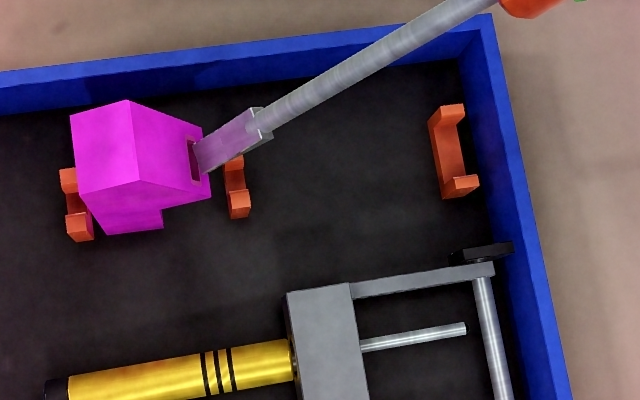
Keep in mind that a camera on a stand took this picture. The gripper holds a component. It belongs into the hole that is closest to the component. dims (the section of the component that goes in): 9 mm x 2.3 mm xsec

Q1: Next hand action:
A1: Tilt the component's rear end 11.8 deg toward the bottom of the picture and 17.9 deg away from the viewer, pivoting on its leading end. Twist it 7.0 deg clockwise, as seen from its rear end. Then push it straight in.
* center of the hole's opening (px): (193, 160)
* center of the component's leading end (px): (198, 159)
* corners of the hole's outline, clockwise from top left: (186, 138), (194, 141), (200, 181), (192, 179)
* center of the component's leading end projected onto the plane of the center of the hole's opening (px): (193, 161)
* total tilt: 21.3 deg
